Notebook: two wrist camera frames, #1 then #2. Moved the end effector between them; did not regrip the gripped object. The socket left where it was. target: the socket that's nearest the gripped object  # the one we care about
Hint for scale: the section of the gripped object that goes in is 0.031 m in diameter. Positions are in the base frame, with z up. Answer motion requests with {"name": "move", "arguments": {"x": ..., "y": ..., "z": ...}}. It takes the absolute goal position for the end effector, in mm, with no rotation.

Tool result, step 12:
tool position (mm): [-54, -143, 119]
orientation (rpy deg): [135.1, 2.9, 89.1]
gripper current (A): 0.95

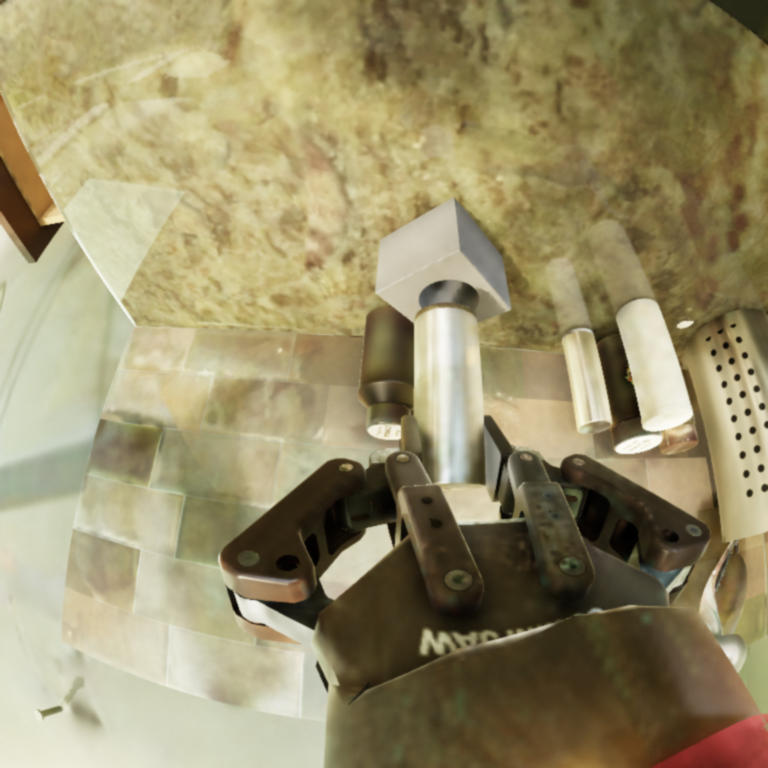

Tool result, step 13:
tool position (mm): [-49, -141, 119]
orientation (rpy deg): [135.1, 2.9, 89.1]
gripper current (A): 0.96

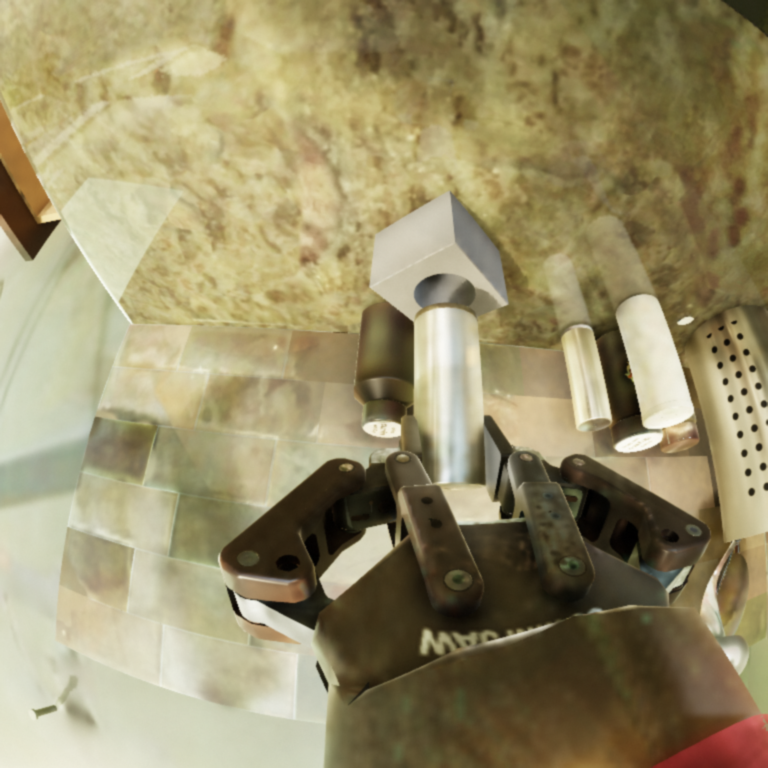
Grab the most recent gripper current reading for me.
0.96 A

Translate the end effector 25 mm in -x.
{"name": "move", "arguments": {"x": -74, "y": -141, "z": 119}}
